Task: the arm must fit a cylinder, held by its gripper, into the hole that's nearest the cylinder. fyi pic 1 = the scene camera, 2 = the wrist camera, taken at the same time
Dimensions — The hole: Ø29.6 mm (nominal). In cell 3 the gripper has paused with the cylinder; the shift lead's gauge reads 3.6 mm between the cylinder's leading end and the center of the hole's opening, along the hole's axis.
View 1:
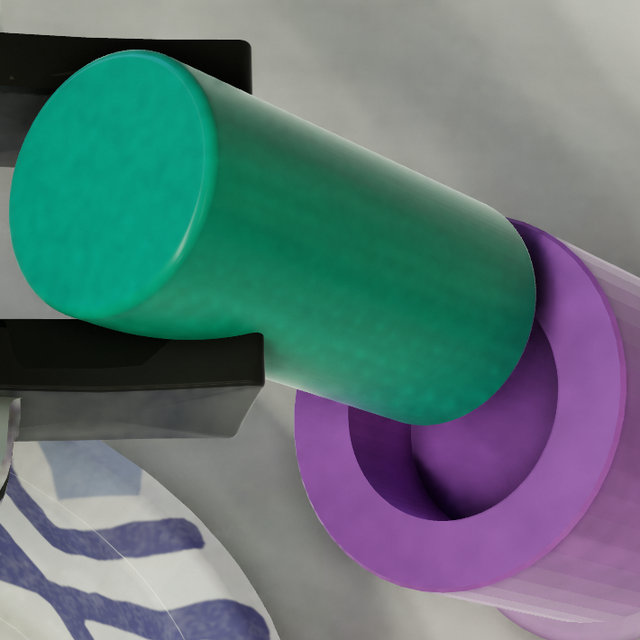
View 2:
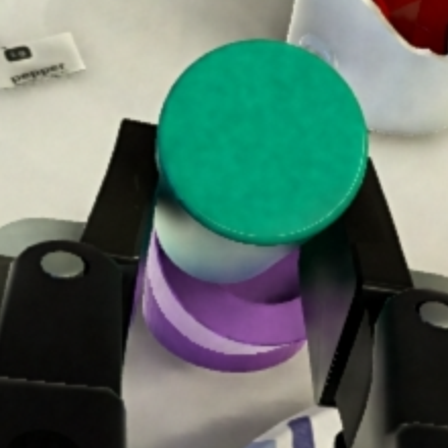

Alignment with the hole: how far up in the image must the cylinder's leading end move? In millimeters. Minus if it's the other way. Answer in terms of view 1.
-9.6

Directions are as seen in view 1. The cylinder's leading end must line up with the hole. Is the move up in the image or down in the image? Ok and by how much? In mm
down, 9.6 mm

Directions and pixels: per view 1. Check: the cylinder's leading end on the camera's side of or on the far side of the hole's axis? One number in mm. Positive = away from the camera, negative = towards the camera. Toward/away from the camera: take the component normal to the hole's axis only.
+3.5

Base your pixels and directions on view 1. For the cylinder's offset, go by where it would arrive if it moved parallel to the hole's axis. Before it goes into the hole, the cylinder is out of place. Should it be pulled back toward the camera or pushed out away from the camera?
Pulled back

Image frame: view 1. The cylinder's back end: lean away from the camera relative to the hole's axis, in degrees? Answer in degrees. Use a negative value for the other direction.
+4

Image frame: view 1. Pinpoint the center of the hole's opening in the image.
(450, 400)

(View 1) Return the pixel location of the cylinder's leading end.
(440, 312)

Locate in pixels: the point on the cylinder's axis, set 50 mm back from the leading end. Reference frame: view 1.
(172, 207)

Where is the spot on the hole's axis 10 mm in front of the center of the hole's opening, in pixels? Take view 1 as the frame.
(407, 385)

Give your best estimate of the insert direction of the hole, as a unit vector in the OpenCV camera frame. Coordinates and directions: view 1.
[0.56, 0.16, 0.81]

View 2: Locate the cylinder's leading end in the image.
(223, 215)

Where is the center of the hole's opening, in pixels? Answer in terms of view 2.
(267, 234)

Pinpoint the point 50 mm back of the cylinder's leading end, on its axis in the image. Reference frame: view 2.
(254, 156)

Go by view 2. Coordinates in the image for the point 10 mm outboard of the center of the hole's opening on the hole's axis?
(276, 224)

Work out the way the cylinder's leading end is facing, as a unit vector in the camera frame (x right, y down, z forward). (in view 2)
[-0.08, 0.35, 0.94]

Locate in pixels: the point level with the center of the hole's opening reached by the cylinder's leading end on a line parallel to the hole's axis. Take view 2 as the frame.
(221, 219)

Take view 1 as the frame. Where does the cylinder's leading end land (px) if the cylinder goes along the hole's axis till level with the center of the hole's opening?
(455, 318)

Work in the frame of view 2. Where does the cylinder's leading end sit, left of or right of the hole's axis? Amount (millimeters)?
left, 9.7 mm

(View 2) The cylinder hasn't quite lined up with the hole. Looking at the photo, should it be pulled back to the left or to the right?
It should be pulled back to the right.
